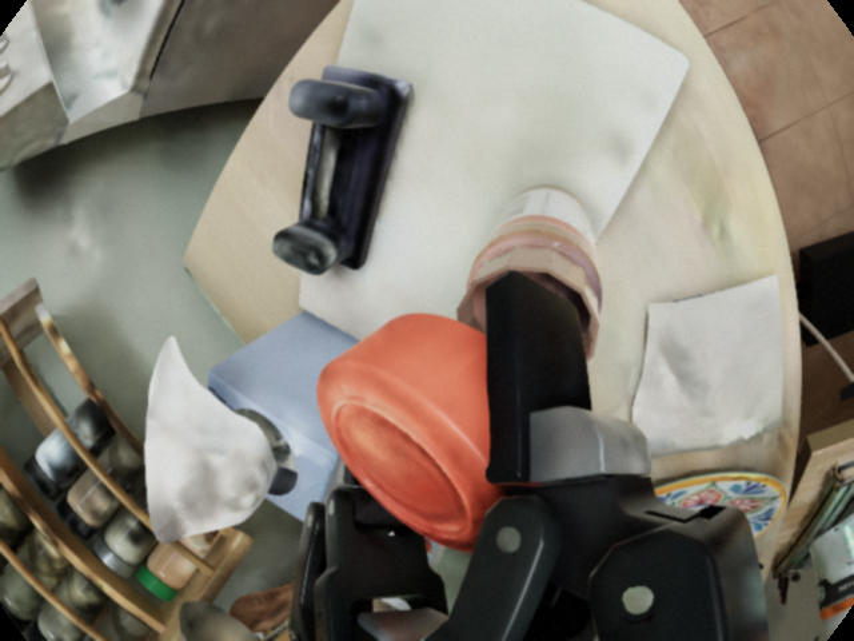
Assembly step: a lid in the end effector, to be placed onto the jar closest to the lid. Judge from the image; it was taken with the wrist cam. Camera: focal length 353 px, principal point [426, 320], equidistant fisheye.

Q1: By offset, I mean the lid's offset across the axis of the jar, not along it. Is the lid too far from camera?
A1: No

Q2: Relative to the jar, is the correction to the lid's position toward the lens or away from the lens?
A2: Away from the lens

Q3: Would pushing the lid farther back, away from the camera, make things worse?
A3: No

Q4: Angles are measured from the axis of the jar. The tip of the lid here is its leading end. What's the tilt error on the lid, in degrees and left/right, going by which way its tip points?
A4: 18° right

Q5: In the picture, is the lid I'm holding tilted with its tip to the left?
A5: No

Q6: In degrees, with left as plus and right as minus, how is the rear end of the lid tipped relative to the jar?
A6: +18°

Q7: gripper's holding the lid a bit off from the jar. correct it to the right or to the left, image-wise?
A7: to the right

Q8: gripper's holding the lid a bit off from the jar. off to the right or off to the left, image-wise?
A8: to the left

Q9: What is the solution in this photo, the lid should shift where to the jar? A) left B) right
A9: B
